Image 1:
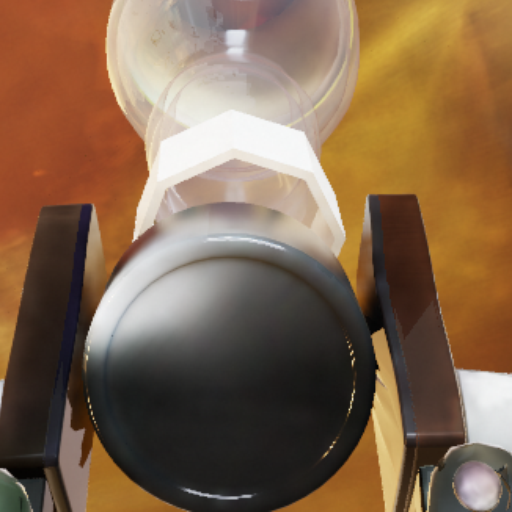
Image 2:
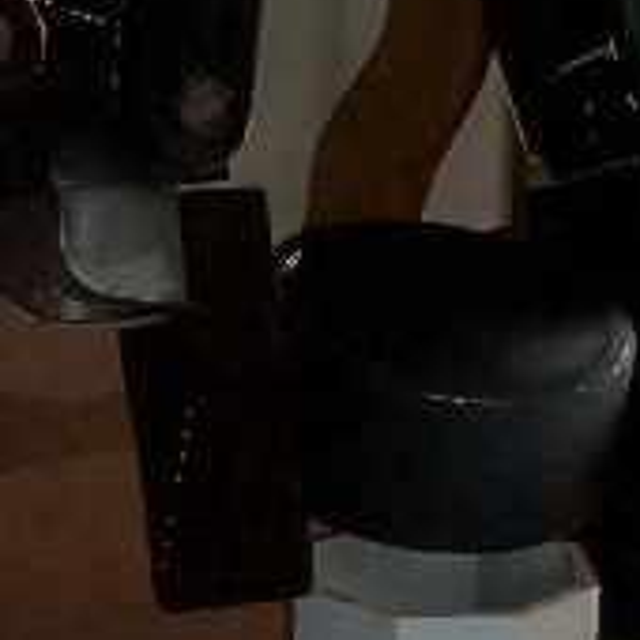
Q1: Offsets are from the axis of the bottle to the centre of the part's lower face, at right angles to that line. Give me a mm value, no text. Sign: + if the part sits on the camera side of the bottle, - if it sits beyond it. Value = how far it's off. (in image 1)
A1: -8.0

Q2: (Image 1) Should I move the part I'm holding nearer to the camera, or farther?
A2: I should move it nearer.

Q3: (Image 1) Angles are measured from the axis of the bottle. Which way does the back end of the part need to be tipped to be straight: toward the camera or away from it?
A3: The back end needs to be tipped away from the camera.

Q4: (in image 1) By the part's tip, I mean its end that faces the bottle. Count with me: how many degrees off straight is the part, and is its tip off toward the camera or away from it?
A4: 13.4 degrees, away from the camera.

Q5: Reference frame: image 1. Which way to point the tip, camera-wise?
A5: Toward the camera.

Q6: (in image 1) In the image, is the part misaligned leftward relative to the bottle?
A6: Yes

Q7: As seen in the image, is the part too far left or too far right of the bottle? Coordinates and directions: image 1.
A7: Too far left

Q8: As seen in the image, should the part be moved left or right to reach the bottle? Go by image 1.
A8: Right
